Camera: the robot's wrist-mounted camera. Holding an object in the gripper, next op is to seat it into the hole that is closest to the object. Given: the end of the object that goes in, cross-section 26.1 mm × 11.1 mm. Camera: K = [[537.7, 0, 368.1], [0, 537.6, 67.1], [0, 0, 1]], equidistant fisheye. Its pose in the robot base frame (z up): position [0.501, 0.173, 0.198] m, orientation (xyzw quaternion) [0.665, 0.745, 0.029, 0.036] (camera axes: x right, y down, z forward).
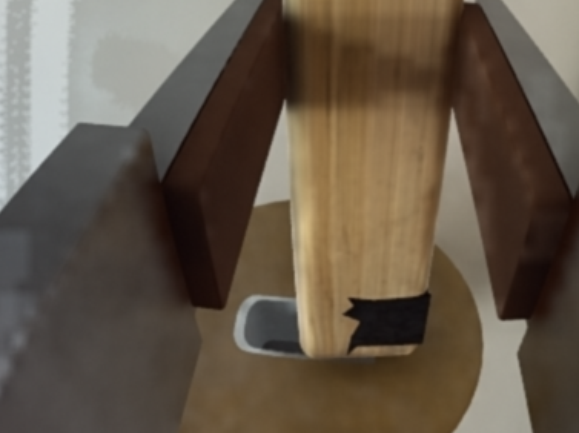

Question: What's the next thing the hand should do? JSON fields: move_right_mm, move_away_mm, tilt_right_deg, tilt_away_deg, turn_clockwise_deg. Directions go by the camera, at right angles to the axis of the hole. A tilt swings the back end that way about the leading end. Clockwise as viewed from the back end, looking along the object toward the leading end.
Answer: {"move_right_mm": -12.1, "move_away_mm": 8.0, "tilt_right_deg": -1, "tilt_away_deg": -11, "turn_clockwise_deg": 7}
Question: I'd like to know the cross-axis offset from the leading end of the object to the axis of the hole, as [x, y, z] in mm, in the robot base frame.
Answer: [-2.3, -13.2, -5.6]
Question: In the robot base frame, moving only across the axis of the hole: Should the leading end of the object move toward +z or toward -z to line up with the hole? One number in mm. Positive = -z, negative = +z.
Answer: 5.6
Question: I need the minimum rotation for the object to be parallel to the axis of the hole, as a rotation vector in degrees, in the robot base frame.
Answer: [-1, 11, 0]
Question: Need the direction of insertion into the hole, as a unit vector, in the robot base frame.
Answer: [0.87, 0.06, -0.49]
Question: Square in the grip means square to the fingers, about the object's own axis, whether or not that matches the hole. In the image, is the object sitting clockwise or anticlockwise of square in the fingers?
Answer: anticlockwise
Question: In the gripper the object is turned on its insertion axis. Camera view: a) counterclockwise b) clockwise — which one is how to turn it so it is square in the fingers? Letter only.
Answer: b
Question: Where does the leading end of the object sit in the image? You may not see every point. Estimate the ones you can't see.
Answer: (359, 341)
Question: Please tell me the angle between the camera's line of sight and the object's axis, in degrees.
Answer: 37
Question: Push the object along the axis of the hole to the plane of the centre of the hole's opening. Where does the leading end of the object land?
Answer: (358, 354)
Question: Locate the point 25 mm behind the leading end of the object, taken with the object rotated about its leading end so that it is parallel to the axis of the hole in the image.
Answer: (361, 283)
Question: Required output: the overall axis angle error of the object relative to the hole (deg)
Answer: 11
